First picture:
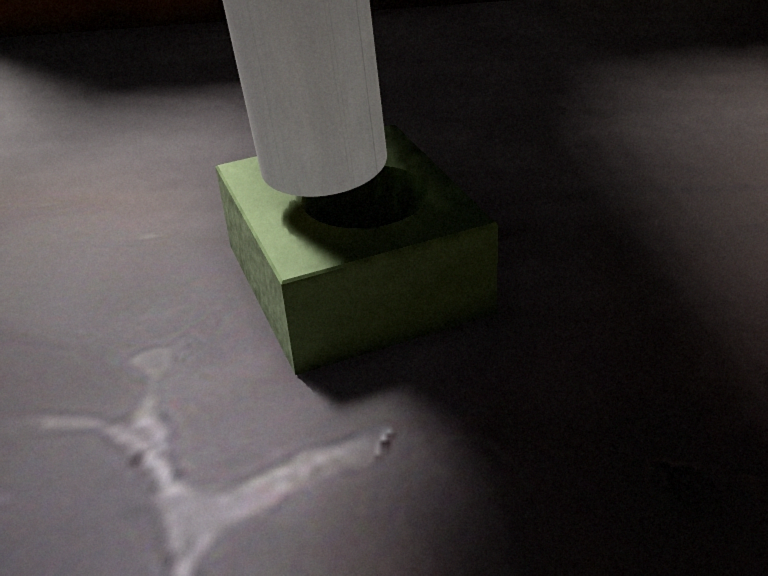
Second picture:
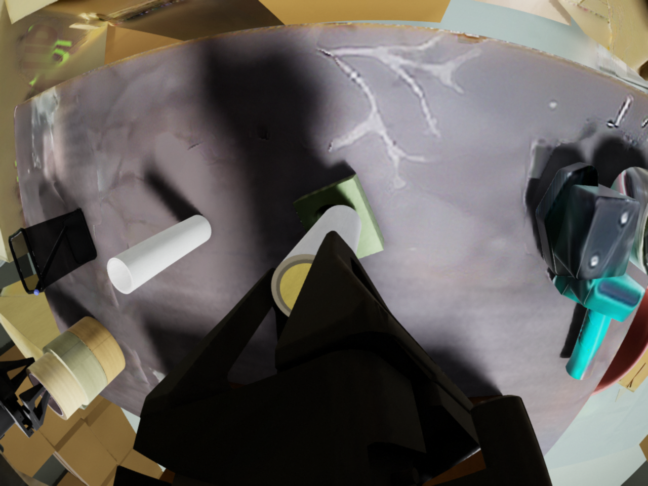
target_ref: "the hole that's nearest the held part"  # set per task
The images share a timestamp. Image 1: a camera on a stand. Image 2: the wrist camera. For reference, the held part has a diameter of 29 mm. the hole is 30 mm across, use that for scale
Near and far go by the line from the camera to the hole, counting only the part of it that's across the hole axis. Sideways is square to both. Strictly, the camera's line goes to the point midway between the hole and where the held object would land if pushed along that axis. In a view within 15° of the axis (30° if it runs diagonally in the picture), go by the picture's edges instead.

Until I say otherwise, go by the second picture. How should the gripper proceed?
Tilt the held part's rear end 4 degrees away from the camera, pivoting on its leading end. Move the held part 6.3 mm left and 6.3 mm away from the camera. Then push it straight in.
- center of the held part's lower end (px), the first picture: (323, 161)
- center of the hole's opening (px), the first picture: (364, 194)
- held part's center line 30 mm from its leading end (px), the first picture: (302, 36)
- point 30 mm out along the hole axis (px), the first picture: (354, 73)
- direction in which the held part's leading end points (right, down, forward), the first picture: [0.10, 0.77, 0.63]
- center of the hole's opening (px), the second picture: (331, 223)
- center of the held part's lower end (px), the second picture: (340, 225)
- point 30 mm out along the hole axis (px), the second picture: (323, 236)
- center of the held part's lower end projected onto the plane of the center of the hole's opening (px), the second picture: (343, 221)
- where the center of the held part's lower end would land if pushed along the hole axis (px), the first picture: (328, 201)
